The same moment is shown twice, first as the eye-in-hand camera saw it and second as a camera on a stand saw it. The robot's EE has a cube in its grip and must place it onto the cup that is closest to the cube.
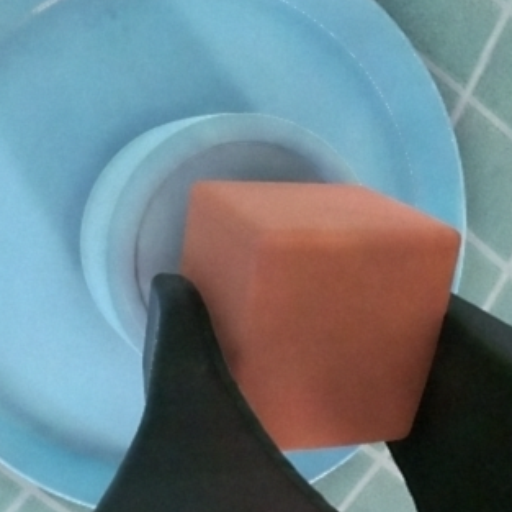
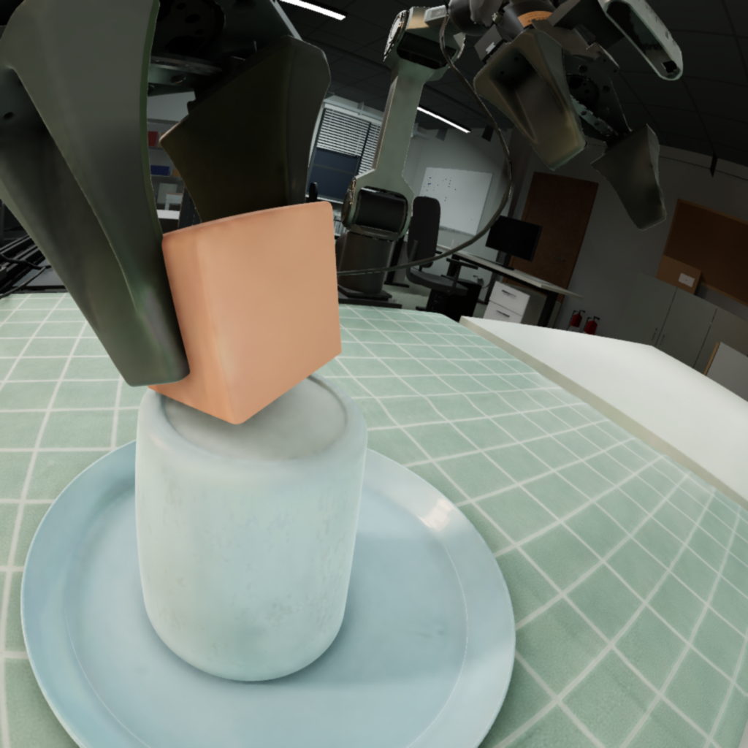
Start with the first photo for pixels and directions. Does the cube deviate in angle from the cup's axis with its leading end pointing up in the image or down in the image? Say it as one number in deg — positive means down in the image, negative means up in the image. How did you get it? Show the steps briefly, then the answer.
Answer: Leading end at (269, 276)
30 mm back along its center line: (336, 344)
If it were straight, that would be at (311, 294)
The difference has a component of 51.9 px down in the image
At about 7.01 px/mm, that's 51.9 / 7.01 = 7.4 mm
Its back end leans asin(7.4 / 30) = 14° that way, so its leading end points up in the image
Final answer: -14
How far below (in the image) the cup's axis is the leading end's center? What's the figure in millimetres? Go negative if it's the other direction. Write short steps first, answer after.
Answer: Leading end at (269, 276), cup at (248, 257)
Gap along the axis ≈ 9.1 mm
Pushed straight on, it lands at (259, 272)
Its miss has a component of 14.3 px down in the image
Scale that way ≈ 5.17 px/mm
Offset = 14.3 / 5.17 = 2.8 mm
Final answer: 2.8
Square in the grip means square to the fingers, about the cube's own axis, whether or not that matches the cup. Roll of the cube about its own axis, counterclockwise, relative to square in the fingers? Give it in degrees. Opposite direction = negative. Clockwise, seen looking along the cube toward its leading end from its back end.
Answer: -5
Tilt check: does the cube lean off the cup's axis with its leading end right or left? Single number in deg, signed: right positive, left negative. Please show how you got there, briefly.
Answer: Leading end at (269, 276)
30 mm back along its center line: (336, 344)
If it were straight, that would be at (311, 294)
The difference has a component of 30.5 px right
At about 6.5 px/mm, that's 30.5 / 6.5 = 4.7 mm
Its back end leans asin(4.7 / 30) = 9° that way, so its leading end points left
Final answer: -9
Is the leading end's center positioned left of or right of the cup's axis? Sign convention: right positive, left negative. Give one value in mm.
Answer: 2.4
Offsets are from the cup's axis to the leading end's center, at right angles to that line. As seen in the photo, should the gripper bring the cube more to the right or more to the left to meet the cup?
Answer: It should bring it more to the left.
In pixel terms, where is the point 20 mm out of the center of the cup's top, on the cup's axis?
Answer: (268, 265)
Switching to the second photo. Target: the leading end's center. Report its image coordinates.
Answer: (243, 367)
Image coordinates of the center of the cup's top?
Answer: (255, 403)
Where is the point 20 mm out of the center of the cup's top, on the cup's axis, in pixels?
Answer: (264, 325)
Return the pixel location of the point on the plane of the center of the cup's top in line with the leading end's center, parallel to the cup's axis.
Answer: (240, 402)
